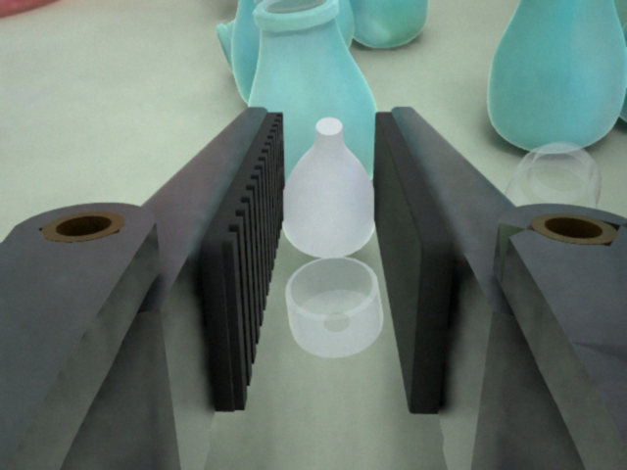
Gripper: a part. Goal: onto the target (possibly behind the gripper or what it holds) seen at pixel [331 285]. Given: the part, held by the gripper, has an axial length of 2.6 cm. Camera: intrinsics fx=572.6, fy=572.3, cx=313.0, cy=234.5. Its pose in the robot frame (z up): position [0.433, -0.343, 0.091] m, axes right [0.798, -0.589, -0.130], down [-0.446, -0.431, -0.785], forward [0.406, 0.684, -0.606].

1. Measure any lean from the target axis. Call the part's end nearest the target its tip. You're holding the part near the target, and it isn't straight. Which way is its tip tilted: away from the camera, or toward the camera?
away
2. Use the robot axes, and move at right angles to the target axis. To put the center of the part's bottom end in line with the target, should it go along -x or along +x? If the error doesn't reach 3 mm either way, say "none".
-x
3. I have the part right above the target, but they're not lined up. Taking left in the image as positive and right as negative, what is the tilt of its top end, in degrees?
-5°
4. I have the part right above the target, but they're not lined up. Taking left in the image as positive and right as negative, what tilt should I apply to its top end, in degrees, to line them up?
5°
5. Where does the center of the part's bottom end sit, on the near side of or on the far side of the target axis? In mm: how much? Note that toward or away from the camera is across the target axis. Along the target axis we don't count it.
Far side, 9.9 mm
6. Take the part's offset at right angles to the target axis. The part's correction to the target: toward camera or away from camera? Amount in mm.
Toward camera, 9.9 mm.
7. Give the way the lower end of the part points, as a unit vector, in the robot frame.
[0.06, 0.27, -0.96]
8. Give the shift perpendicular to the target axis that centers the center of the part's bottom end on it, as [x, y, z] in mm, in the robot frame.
[-6.5, -7.6, 0.0]
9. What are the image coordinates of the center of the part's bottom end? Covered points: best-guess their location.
(328, 220)
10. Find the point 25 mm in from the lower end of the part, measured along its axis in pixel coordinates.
(329, 130)
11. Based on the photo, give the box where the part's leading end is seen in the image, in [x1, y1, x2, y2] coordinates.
[281, 186, 375, 259]
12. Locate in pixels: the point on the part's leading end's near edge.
(333, 259)
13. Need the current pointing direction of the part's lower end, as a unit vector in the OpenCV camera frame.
[0.01, 0.61, 0.79]
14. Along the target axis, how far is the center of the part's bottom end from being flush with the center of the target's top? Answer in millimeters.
9.0 mm
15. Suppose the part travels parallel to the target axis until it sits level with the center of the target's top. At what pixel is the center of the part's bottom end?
(333, 253)
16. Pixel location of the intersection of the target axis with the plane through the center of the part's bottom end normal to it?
(326, 251)
